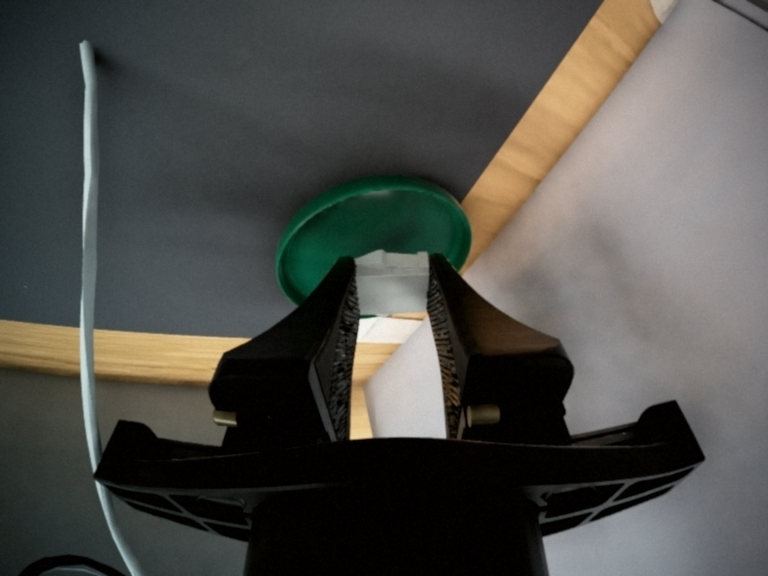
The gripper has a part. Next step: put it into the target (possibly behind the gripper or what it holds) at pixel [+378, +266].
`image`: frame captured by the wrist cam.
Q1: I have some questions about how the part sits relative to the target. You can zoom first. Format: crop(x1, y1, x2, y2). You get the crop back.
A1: crop(190, 10, 640, 460)
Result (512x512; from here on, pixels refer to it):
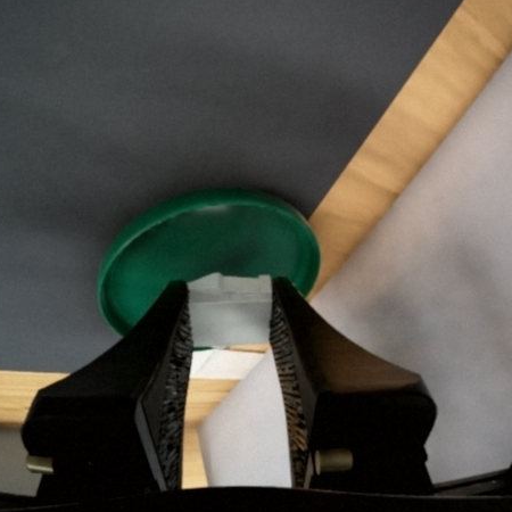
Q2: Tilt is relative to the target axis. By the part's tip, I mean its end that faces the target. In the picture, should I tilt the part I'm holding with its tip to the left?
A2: Yes
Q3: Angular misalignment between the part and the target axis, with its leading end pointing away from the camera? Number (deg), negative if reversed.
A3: 8
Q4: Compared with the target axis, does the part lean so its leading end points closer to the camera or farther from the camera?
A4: Farther
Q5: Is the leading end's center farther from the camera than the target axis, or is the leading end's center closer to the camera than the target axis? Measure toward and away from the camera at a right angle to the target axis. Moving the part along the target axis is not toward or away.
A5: Closer
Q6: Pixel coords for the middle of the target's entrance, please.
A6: (213, 291)
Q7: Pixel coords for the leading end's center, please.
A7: (228, 303)
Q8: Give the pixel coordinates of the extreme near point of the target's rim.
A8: (189, 211)
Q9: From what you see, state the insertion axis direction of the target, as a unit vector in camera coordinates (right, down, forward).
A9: [-0.22, -0.80, 0.55]
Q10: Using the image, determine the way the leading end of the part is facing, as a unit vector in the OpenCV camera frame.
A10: [-0.01, -0.76, 0.64]
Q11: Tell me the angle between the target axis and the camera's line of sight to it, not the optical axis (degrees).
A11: 53
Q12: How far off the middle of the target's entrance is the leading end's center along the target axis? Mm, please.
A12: 16.8 mm
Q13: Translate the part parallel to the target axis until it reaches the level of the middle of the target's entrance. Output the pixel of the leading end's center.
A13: (217, 266)
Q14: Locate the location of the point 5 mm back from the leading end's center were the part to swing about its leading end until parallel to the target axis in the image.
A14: (232, 316)
